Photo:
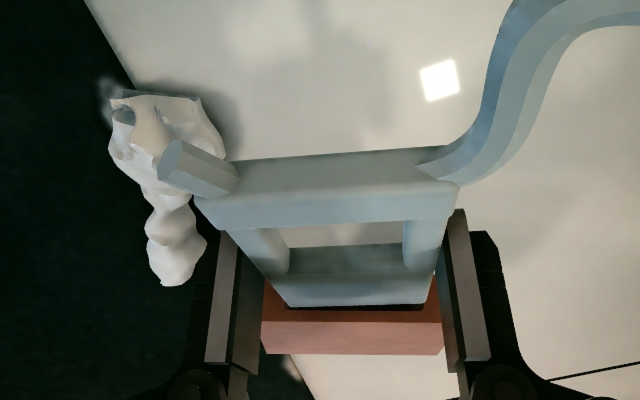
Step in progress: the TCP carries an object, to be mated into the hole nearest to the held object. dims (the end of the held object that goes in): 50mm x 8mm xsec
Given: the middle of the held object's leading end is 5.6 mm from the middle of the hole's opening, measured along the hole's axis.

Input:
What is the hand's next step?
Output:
Swing the object's back end 6 degrees right and 8 degrees away from the camera, pivoting on its leading end. Move the object 1.6 mm away from the camera. Then slide it straight in.
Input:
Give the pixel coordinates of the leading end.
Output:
[355, 295]
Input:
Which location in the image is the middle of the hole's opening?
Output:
[353, 296]
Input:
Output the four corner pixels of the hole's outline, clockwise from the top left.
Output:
[284, 283], [421, 284], [424, 311], [282, 310]
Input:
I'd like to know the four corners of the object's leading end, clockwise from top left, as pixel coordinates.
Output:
[289, 287], [424, 282], [426, 304], [288, 308]
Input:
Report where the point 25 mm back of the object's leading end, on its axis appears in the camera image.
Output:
[350, 274]
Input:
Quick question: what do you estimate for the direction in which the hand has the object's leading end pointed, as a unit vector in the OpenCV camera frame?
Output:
[0.14, 0.45, 0.88]
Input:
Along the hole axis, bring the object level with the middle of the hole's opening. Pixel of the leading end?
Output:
[355, 301]
